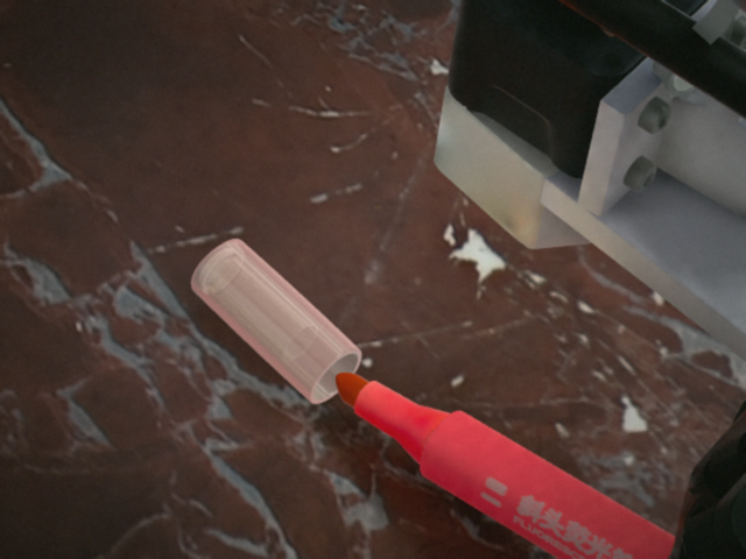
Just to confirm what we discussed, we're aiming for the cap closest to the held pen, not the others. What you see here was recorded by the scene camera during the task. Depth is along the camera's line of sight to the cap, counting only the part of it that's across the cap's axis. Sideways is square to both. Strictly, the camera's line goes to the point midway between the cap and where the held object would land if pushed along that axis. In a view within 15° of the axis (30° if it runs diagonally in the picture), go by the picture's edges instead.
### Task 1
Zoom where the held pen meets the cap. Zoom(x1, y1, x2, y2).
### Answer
zoom(300, 330, 450, 480)
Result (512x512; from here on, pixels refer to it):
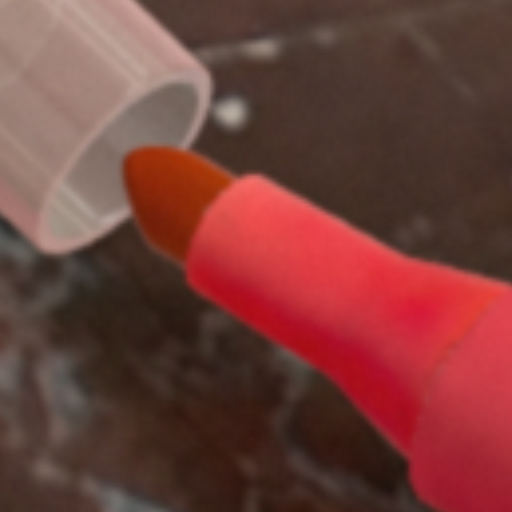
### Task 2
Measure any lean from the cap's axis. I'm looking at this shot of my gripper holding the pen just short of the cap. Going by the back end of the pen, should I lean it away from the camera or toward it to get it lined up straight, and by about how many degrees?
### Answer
Away from the camera, 5°
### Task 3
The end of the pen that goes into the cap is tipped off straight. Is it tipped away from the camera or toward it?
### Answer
away
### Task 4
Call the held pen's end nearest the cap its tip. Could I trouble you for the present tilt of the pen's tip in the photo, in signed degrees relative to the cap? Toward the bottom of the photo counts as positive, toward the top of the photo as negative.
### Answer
+11°
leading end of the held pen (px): [131, 175]
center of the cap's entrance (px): [124, 160]
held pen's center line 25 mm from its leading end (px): [470, 378]
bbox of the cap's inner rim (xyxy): [53, 85, 193, 235]
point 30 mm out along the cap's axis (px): [483, 493]
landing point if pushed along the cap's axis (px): [120, 165]
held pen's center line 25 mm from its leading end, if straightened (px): [430, 451]
